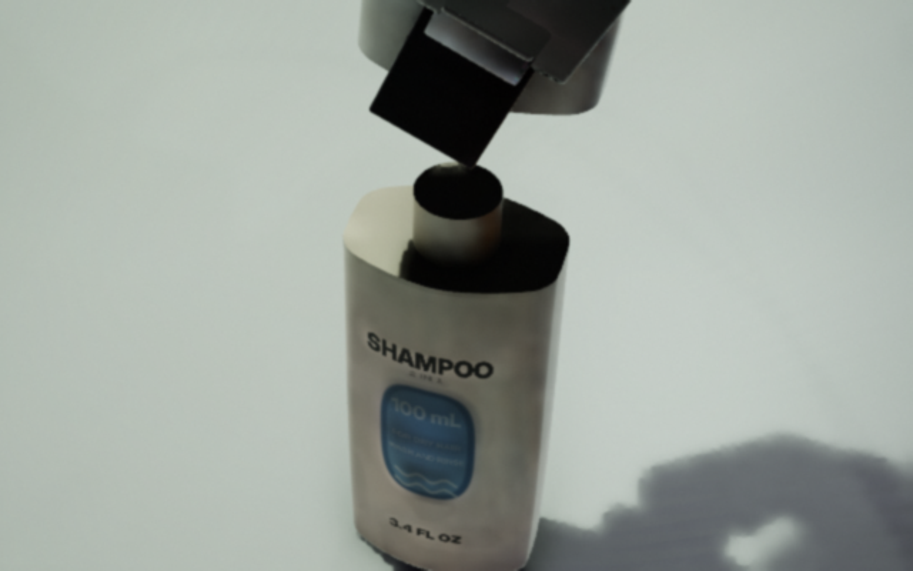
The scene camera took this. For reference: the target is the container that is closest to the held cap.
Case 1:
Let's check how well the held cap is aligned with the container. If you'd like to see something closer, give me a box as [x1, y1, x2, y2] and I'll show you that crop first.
[210, 0, 610, 400]
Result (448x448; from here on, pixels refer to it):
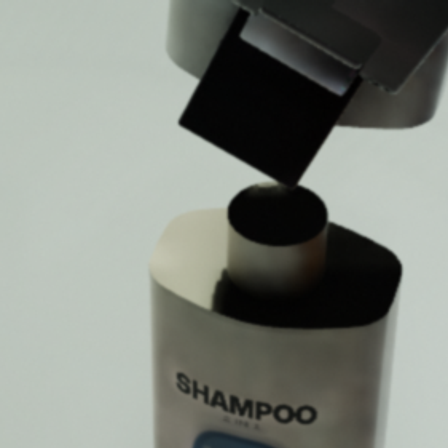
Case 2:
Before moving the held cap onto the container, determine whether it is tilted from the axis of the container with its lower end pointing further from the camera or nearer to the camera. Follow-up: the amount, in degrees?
Further, 2 degrees
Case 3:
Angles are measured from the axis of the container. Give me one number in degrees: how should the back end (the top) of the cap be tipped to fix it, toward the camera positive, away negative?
-2°
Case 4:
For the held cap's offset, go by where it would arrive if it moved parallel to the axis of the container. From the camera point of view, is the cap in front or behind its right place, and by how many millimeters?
In front, 3.2 mm
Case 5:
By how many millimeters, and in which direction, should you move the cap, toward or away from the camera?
3.2 mm away from the camera
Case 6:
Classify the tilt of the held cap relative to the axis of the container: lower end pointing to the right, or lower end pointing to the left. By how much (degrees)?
Left, 6 degrees
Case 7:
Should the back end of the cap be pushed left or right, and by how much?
Left, 6°
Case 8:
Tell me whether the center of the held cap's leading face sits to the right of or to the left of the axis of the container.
Right
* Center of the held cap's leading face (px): (307, 59)
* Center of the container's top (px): (277, 212)
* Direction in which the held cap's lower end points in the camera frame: [-0.12, 0.69, 0.71]
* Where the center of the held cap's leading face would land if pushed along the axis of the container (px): (300, 225)
